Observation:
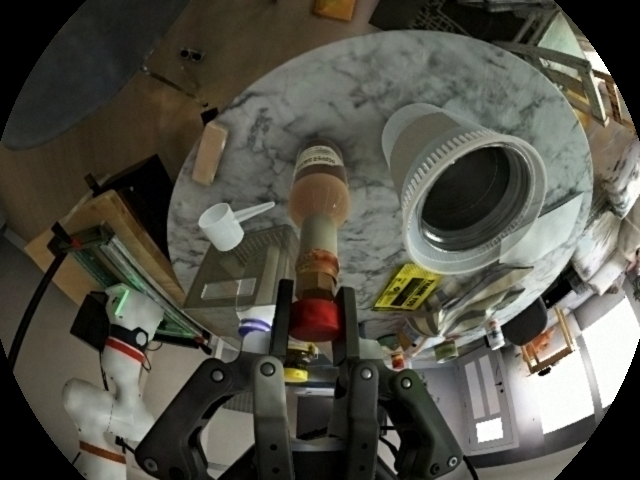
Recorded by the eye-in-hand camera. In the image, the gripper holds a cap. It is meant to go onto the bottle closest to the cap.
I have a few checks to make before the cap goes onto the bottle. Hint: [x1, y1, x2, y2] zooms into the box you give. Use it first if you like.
[270, 250, 370, 350]
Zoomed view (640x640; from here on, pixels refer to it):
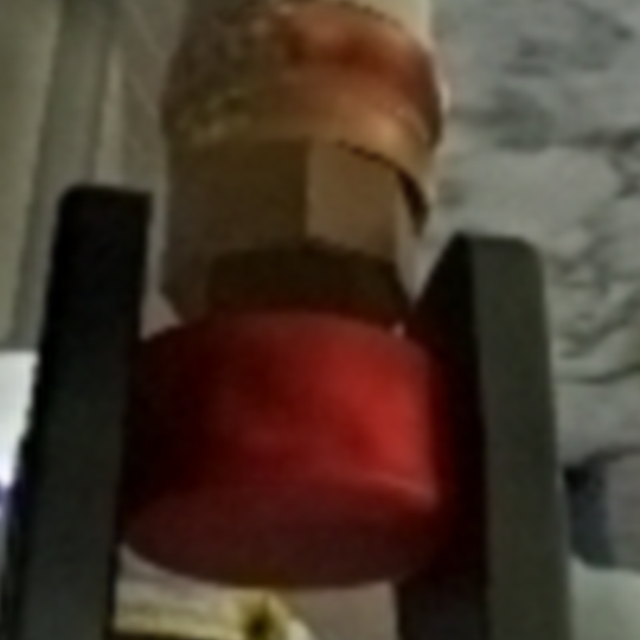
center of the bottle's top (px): (287, 302)
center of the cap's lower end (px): (279, 387)
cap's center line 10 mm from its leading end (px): (273, 504)
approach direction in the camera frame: [0.02, -0.70, 0.71]
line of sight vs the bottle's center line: 59°
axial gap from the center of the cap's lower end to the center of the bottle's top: 9.4 mm
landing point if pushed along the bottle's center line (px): (282, 285)
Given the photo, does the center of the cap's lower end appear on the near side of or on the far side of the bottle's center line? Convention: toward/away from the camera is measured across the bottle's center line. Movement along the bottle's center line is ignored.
near side
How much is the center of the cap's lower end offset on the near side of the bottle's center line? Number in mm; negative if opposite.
2.7
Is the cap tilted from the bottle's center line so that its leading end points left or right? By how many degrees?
1° right
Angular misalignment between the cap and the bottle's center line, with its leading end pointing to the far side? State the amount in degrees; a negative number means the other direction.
0
